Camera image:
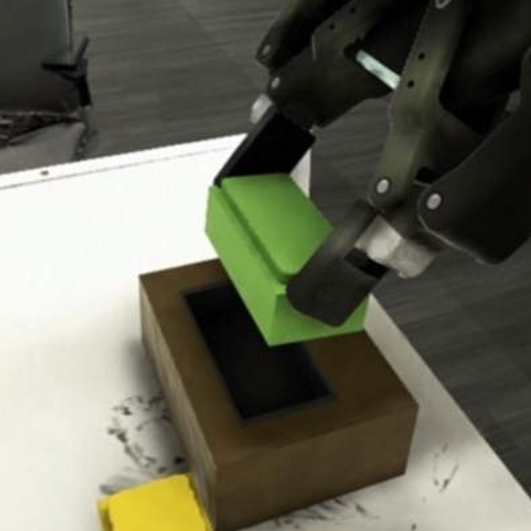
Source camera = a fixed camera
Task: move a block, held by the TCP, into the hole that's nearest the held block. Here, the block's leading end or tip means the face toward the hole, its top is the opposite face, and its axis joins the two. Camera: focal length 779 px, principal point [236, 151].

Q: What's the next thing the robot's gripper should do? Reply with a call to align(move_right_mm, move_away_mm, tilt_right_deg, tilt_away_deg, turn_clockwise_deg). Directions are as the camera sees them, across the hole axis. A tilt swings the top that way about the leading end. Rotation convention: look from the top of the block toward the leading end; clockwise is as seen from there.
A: align(-7.5, 4.1, -4, -5, -1)

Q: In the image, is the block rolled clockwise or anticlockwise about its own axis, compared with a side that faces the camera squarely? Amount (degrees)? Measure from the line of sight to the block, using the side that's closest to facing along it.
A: 27.5° anticlockwise

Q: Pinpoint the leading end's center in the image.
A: [277, 277]

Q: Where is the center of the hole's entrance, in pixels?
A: [252, 341]

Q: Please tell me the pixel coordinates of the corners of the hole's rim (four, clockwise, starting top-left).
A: [183, 294], [260, 277], [331, 394], [242, 420]

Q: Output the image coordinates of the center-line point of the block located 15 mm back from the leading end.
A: [282, 240]

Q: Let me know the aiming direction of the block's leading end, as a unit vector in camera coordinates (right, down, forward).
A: [-0.10, 0.89, 0.45]

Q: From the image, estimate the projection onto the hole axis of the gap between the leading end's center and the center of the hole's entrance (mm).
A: 34.6

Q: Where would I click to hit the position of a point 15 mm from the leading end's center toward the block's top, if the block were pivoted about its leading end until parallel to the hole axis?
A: [279, 242]

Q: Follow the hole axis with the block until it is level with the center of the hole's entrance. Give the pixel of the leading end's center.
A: [272, 350]
